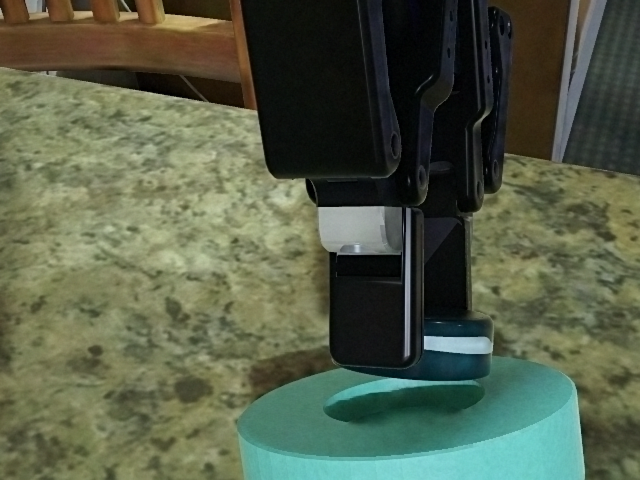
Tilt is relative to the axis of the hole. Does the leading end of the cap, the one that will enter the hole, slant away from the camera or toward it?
toward

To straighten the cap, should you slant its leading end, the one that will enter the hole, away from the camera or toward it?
away

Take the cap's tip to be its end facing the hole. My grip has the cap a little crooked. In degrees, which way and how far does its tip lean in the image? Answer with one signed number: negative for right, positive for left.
10.7°

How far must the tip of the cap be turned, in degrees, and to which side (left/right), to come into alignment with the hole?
10.7 degrees, right

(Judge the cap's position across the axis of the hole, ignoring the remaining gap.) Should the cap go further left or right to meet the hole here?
left
